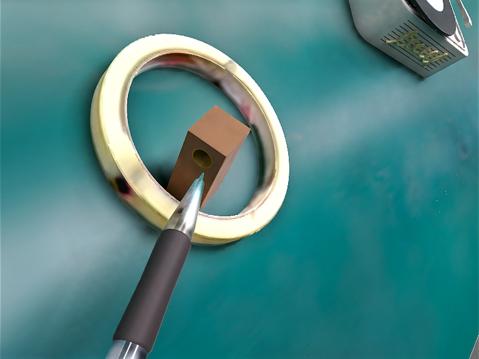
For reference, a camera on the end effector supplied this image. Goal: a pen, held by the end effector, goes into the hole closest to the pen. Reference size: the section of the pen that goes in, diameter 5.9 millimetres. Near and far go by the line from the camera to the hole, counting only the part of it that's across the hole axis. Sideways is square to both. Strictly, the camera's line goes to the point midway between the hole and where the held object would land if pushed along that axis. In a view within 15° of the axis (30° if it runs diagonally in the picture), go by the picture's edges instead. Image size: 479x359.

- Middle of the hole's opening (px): (202,158)
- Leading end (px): (203,173)
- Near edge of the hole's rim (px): (207,153)
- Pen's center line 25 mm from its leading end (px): (177,235)
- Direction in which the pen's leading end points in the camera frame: [0.23, -0.71, 0.67]
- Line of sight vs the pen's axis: 49 degrees
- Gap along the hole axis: 7.4 mm
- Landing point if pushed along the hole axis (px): (214,160)
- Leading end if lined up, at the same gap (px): (190,170)
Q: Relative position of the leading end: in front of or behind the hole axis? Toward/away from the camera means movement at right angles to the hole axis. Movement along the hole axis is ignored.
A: In front
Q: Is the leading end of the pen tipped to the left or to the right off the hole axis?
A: Left
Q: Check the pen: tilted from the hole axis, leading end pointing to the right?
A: No
